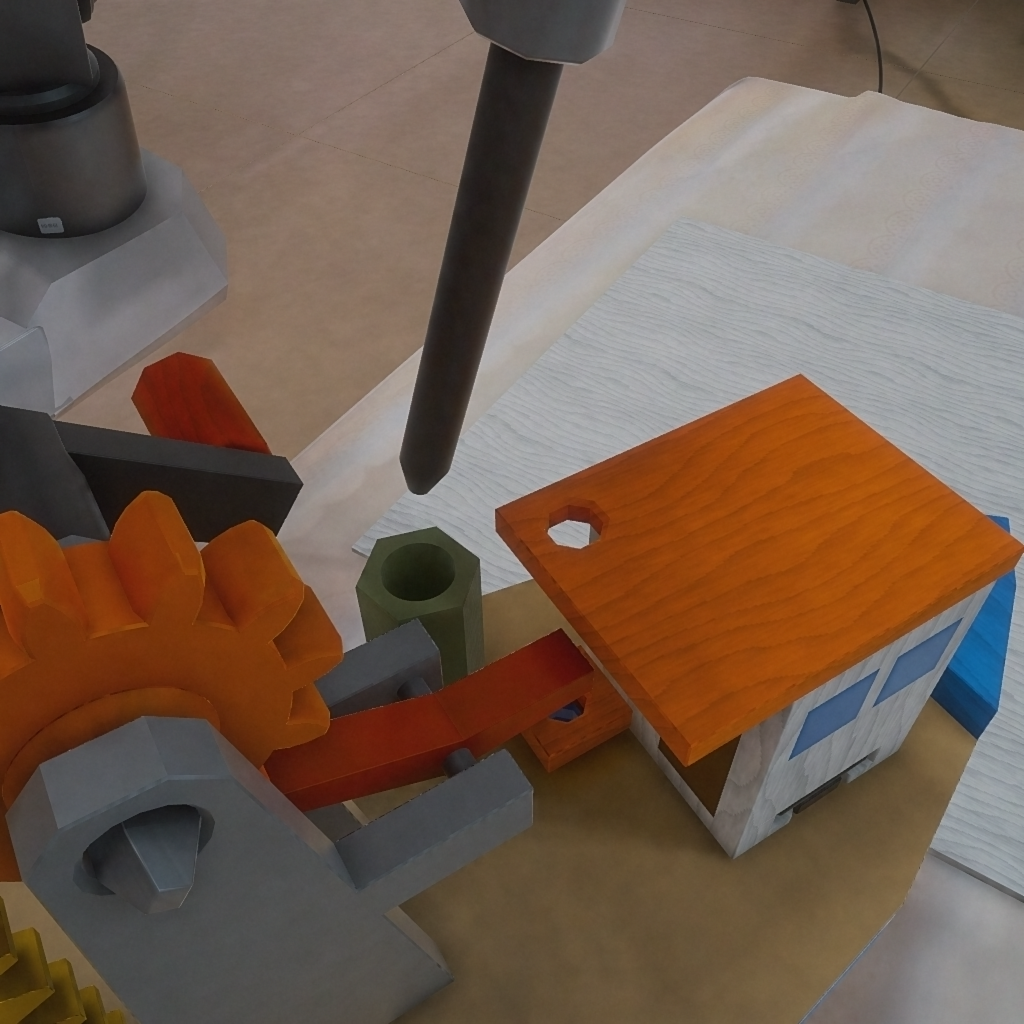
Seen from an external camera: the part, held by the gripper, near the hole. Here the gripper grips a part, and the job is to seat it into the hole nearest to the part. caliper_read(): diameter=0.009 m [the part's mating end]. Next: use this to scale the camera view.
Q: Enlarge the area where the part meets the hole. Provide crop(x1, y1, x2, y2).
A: crop(240, 240, 630, 630)
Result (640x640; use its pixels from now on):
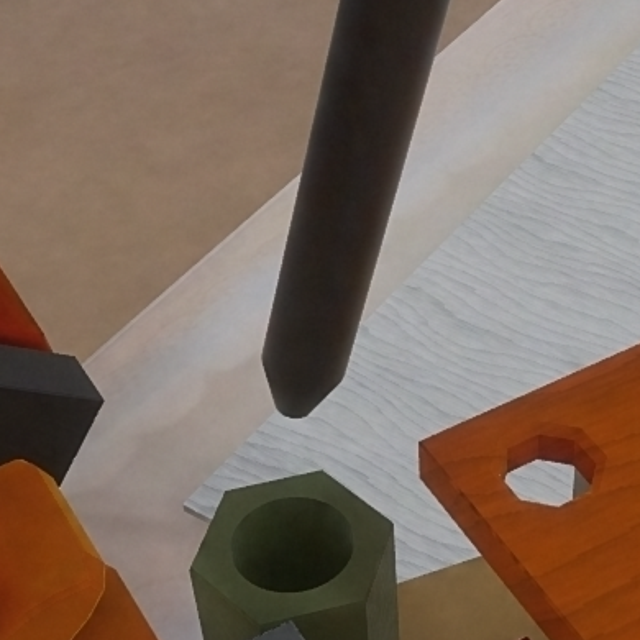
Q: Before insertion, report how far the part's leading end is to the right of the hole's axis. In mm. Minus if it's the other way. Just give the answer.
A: +1.8
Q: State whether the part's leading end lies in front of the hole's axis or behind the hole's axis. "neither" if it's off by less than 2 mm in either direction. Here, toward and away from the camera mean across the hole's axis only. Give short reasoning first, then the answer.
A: Lower end at (293, 405), hole at (292, 543)
Gap along the axis ≈ 14.9 mm
Pushed straight in, it lands at (303, 497)
Its miss has a component of 45.0 px away from the viewer
Scale that way ≈ 6.68 px/mm
Offset = 45.0 / 6.68 = 6.7 mm
So: behind
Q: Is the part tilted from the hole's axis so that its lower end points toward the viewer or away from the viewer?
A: away
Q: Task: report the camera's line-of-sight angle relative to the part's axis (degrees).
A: 43
